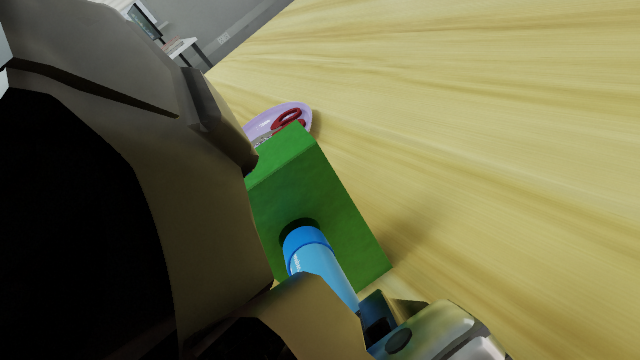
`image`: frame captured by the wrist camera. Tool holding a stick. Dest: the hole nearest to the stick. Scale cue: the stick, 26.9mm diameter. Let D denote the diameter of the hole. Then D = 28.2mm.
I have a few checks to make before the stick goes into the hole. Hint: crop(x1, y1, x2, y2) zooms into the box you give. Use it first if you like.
crop(220, 190, 360, 330)
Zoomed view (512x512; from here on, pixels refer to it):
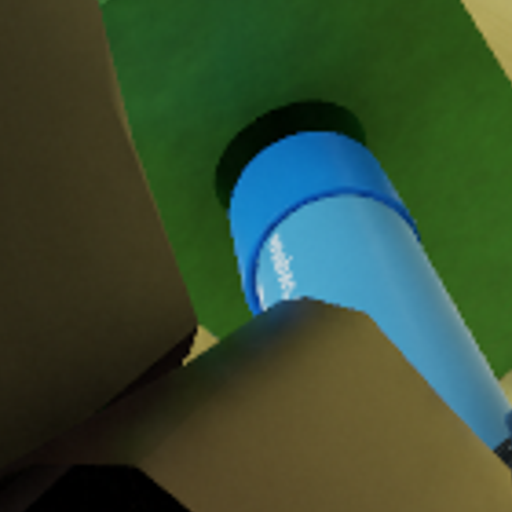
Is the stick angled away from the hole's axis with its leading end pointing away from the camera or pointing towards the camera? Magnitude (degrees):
away, 18 degrees
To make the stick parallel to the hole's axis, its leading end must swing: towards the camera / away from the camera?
towards
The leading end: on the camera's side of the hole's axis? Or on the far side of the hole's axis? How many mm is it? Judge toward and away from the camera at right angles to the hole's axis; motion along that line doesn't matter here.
camera's side, 3 mm
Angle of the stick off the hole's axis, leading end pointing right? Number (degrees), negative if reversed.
2
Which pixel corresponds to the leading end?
[309, 204]
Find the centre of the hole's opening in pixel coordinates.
[292, 164]
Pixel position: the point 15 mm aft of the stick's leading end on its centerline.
[327, 250]
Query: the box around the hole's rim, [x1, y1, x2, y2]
[214, 100, 366, 224]
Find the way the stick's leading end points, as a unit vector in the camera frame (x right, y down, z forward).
[-0.24, -0.25, 0.94]
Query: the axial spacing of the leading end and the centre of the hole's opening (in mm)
12 mm
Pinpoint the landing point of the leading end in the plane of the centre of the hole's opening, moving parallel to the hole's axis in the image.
[286, 156]
